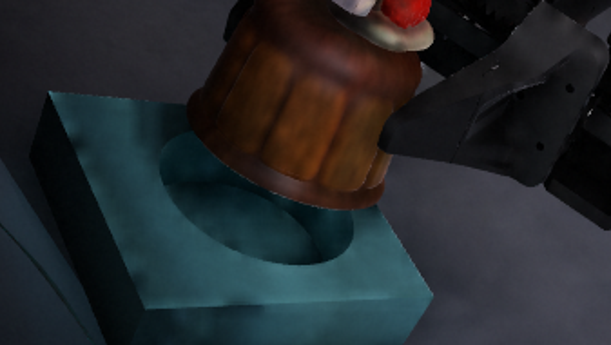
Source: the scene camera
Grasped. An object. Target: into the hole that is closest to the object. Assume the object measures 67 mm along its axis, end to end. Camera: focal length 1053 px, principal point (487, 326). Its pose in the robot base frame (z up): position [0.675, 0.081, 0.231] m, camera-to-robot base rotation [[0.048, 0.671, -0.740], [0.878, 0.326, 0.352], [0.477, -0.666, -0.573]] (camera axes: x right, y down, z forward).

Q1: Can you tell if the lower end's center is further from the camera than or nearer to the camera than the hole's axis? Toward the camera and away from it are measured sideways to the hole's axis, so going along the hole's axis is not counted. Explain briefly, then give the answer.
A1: Lower end at (285, 152), hole at (260, 194)
Gap along the axis ≈ 22.1 mm
Pushed straight in, it lands at (260, 204)
Its miss has a component of 8.8 px nearer to the camera
Scale that way ≈ 1.79 px/mm
Offset = 8.8 / 1.79 = 4.9 mm
Answer: nearer
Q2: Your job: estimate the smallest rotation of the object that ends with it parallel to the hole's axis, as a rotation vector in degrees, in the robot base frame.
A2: [0, 8, 0]
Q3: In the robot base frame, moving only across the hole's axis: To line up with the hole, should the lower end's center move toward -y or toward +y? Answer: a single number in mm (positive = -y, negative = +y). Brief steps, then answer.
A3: Move to the right ≈ -1.5 mm, along [0.15, 0.99, 0.00]
Move further from the camera ≈ 4.9 mm, along [-0.99, 0.15, 0.00]
y: -1.5 × 0.99 + 4.9 × 0.15 = -0.7 mm
Answer: +0.7
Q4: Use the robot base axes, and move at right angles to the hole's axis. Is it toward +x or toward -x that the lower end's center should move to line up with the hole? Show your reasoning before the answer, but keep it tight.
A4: Move to the right ≈ -1.5 mm, along [0.15, 0.99, 0.00]
Move further from the camera ≈ 4.9 mm, along [-0.99, 0.15, 0.00]
x: -1.5 × 0.15 + 4.9 × -0.99 = -5.1 mm
Answer: -x
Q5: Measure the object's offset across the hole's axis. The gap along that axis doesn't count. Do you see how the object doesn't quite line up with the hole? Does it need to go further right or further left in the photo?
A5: It needs to go further left.
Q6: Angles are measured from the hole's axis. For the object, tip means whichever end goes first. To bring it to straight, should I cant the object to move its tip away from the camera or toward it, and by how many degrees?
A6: Tip away from the camera, 8°
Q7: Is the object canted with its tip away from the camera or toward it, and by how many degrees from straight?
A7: Tip toward the camera, 8°
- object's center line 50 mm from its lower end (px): (352, 8)
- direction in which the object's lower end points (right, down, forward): [-0.47, 0.75, 0.46]
